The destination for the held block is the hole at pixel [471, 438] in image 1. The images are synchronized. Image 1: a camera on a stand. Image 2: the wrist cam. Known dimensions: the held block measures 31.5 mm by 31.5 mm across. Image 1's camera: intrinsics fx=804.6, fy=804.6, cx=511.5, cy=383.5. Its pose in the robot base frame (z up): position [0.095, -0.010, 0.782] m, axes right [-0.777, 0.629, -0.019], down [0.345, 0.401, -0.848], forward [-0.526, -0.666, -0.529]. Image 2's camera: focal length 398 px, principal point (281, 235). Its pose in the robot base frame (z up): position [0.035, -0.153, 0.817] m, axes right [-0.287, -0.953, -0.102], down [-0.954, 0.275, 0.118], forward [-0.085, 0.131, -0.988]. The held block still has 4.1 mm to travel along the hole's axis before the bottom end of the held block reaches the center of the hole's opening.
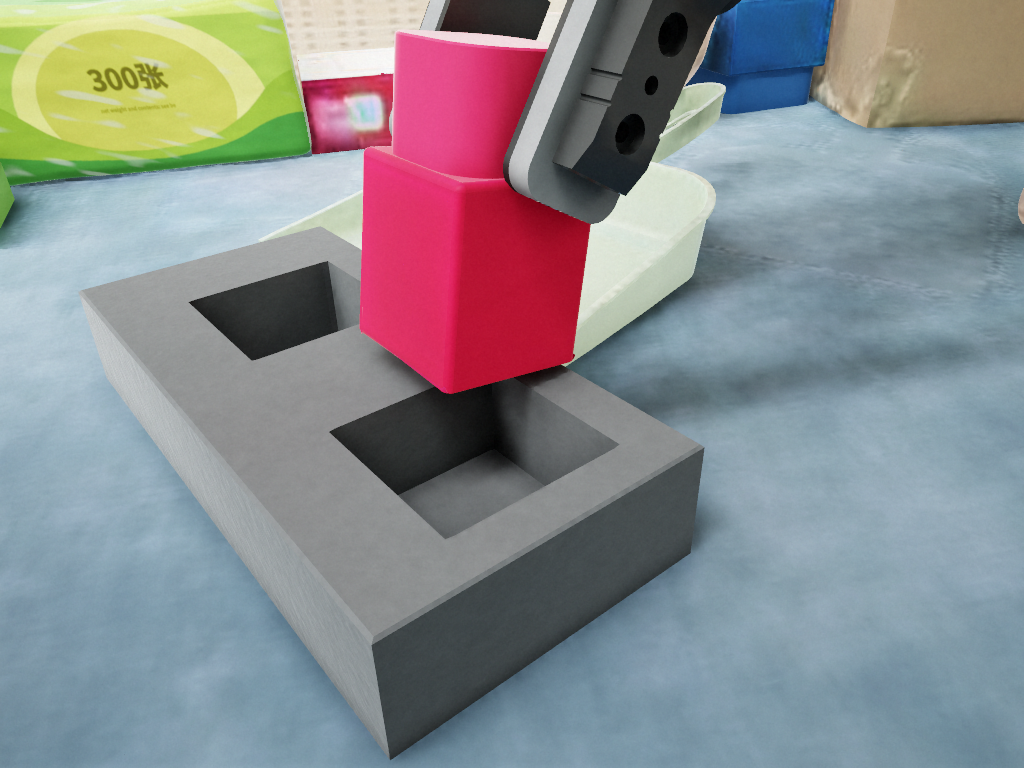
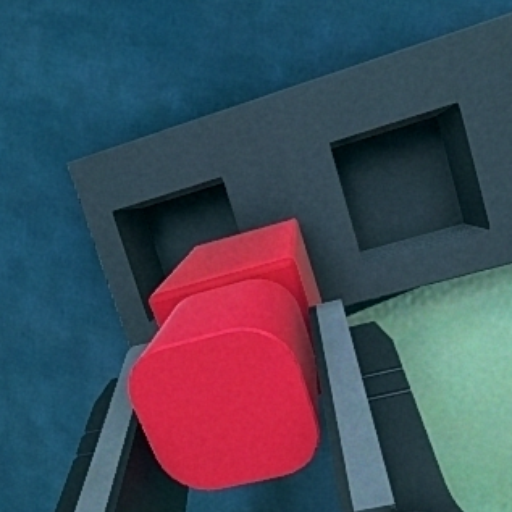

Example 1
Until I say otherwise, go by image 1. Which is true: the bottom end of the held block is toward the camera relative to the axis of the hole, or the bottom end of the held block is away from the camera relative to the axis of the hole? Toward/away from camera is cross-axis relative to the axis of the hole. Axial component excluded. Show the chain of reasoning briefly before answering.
Image 1: leading end at (466, 347), hole at (471, 438)
Image 2: leading end at (260, 281), hole at (184, 251)
Let g be the gap along the axis, d the offset away from image 1's camera, and s the offset to the right in image 1
s ≈ -0.1 mm
In image 1 it looks 18.5 mm out along the axis: 0.81 g + 0.58 d = 18.5
In image 2 it looks -16.2 mm out along the axis: 0.37 g - 0.68 d + 0.63 s = -16.2
Solving: g = 4.2 mm, d = 26.0 mm
So: Away
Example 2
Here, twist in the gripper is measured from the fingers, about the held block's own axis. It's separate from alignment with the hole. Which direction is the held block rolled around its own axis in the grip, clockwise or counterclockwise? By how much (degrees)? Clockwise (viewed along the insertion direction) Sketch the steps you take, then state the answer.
Across its leading end, its midline runs from (399, 362) to (525, 333)
Square in the fingers, that would run from (398, 361) to (526, 334)
So it's rolled about 1° counterclockwise
So: Counterclockwise, 1°
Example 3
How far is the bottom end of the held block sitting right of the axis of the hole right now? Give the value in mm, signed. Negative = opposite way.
-0.1
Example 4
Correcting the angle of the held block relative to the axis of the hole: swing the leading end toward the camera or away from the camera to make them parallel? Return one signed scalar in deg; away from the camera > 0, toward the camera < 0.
+5
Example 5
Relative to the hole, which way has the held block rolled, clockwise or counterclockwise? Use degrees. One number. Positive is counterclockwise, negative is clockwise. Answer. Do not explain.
0
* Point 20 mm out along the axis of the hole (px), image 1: (466, 339)
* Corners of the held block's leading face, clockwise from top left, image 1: (358, 333), (481, 309), (575, 361), (446, 395)
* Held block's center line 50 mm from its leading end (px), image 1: (485, 87)
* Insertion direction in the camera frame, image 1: [0.02, 0.85, 0.53]
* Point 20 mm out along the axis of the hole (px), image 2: (158, 263)
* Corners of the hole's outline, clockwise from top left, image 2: (111, 211), (222, 176), (258, 292), (148, 322)
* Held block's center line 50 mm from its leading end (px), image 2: (232, 384)
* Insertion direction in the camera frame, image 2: [0.10, -0.12, 0.99]
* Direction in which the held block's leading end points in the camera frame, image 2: [0.05, -0.26, 0.97]
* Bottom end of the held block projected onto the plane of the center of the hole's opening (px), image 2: (262, 278)
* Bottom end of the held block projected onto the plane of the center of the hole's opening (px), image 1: (467, 364)
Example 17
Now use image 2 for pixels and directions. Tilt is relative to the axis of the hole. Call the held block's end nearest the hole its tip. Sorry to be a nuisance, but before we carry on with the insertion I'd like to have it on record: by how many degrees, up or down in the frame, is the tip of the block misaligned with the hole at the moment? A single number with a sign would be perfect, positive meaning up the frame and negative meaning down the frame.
+8°
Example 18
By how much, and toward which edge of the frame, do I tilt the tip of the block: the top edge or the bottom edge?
8° toward the bottom edge
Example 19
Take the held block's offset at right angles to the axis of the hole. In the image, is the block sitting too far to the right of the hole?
Yes
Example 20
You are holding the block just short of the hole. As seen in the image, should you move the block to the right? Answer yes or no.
No
